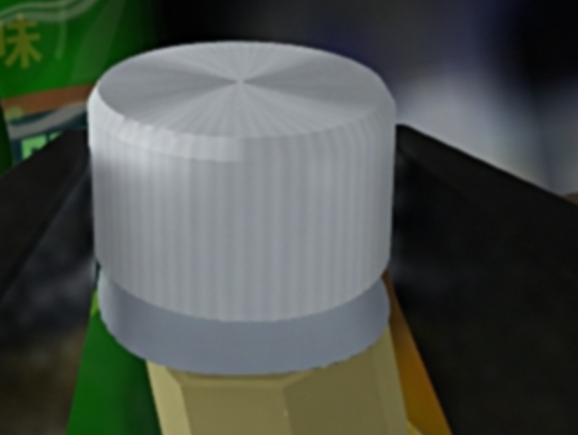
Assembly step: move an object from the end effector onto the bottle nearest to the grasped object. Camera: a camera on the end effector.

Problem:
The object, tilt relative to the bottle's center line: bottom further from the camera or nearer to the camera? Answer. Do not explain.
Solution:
further
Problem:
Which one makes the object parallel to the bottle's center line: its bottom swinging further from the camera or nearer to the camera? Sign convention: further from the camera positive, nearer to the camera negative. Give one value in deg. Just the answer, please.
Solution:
-7
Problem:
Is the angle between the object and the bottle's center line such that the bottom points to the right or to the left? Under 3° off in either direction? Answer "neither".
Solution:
left
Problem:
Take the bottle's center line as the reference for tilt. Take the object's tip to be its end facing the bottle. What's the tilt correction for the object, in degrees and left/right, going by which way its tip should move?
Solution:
11° right
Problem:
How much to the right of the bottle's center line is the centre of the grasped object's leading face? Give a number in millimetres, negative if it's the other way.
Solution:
-2.0
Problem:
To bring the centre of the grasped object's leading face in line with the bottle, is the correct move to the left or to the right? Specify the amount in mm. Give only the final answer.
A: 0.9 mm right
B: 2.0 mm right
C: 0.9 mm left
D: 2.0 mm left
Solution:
B
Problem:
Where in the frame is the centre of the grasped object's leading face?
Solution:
x=239, y=279
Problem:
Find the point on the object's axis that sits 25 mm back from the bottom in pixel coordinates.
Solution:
x=240, y=92
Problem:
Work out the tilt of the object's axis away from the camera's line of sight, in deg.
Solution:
58°
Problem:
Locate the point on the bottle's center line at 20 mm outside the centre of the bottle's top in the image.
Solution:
x=231, y=167
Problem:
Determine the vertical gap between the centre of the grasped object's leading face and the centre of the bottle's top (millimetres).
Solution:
5.6 mm
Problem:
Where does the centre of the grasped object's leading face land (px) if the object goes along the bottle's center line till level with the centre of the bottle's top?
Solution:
x=248, y=320
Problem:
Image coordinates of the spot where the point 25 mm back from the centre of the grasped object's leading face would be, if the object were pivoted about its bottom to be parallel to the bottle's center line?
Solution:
x=199, y=90
